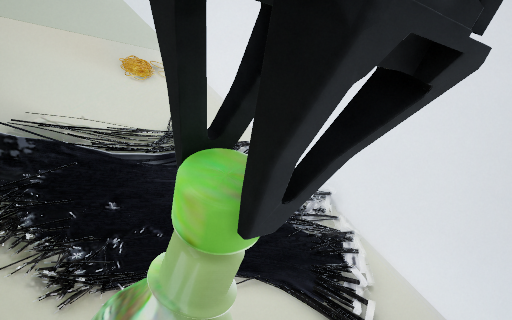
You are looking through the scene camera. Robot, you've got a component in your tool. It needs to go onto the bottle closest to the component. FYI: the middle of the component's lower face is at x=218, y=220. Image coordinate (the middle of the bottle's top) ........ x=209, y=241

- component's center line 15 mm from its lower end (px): x=224, y=185
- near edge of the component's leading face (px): x=205, y=253
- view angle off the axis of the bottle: 55°
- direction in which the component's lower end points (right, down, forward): [-0.17, 0.79, 0.58]
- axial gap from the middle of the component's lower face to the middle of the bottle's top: 6 mm
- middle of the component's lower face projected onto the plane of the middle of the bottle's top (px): x=211, y=235

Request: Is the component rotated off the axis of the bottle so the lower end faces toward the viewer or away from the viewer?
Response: away

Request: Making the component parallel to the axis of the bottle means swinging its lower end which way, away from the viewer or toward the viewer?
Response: toward

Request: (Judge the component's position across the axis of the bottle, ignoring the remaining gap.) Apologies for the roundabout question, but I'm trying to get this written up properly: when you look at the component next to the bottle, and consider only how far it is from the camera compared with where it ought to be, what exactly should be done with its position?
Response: Move it closer to the camera

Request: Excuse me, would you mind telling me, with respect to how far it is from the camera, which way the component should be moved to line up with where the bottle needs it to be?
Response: Nearer the camera

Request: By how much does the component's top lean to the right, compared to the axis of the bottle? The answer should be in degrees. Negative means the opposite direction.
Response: -9

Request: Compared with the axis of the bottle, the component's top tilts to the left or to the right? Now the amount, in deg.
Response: left, 9°
